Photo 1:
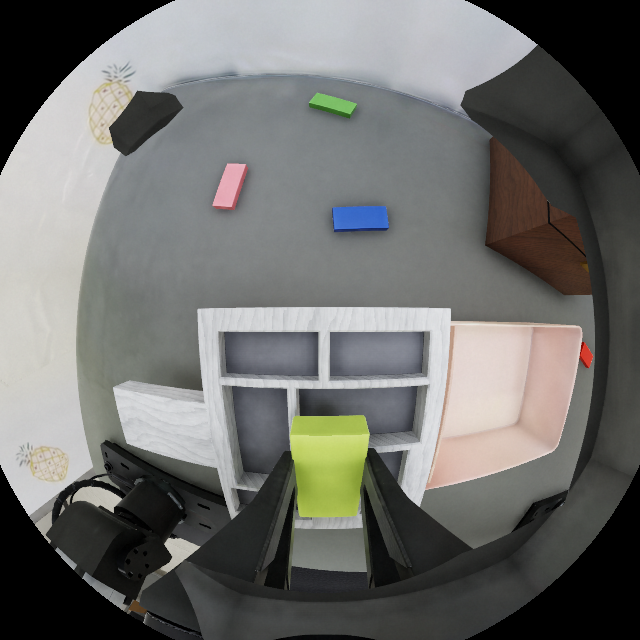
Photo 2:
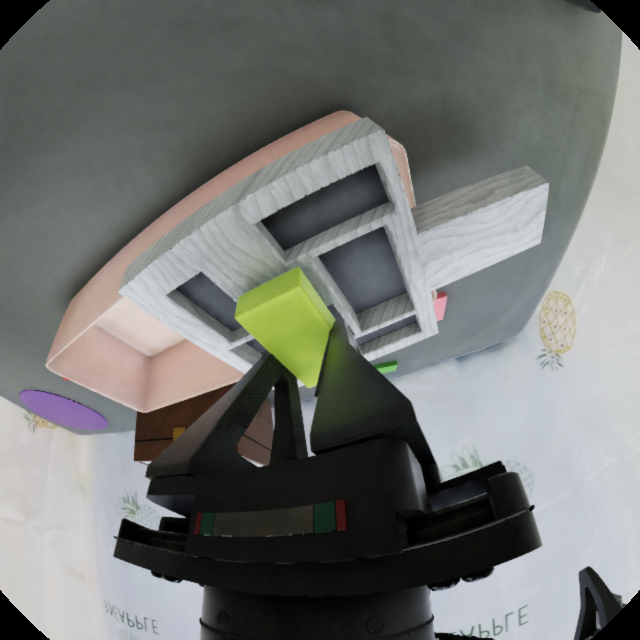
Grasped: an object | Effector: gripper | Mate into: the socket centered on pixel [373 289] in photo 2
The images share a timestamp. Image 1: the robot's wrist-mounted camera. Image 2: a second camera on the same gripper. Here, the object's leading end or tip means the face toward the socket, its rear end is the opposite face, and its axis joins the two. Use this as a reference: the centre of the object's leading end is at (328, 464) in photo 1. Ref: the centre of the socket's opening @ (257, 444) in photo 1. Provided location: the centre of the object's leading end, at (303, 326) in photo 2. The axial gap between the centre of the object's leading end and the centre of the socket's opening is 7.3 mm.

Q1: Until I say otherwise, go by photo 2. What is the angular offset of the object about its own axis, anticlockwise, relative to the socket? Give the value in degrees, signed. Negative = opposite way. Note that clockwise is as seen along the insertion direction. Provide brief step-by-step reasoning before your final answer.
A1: Across its leading end, its midline runs from (276, 337) to (332, 313)
Matched to the socket, that would run from (275, 337) to (332, 313)
So it's rolled about 1° anticlockwise
So: +1
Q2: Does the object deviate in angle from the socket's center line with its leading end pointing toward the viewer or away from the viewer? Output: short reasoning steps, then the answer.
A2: If it were straight, the object would be seen about 54° from end-on
It's seen about 46° from end-on
Its rear end leans 54 - 46 = 8° toward the viewer, so its leading end points away from the viewer
So: Away
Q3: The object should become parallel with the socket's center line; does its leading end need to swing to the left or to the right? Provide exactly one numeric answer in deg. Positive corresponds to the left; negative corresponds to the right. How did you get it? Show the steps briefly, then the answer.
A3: Leading end at (303, 326)
10 mm back along its center line: (304, 343)
If it were straight, that would be at (306, 344)
The difference has a component of 1.0 px to the left
At about 2.34 px/mm, that's 1.0 / 2.34 = 0.4 mm
Its rear end leans asin(0.4 / 10) = 2° that way, so its leading end points to the right
So: +2
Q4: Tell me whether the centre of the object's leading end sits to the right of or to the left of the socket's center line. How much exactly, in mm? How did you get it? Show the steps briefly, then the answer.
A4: Leading end at (303, 326), socket at (373, 289)
Gap along the axis ≈ 7.3 mm
Pushed straight in, it lands at (300, 313)
Its miss has a component of 76.4 px to the left
Scale that way ≈ 2.22 px/mm
Offset = 76.4 / 2.22 = 34.4 mm
So: Left, 34.4 mm
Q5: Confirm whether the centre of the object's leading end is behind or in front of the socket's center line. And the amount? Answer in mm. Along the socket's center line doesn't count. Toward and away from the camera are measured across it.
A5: Behind, 3.1 mm
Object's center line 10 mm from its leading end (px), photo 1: (328, 480)
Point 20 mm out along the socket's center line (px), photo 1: (246, 468)
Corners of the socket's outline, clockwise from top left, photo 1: (220, 384), (288, 388), (293, 491), (235, 484)
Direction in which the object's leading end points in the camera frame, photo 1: [0.01, -0.22, 0.98]
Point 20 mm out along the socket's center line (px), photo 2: (386, 324)
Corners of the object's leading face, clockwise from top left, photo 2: (236, 296), (298, 264), (356, 349), (306, 368)
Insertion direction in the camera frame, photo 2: [-0.17, -0.79, 0.59]
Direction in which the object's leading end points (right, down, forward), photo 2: [-0.09, -0.70, 0.71]
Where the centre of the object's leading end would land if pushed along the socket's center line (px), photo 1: (328, 455)
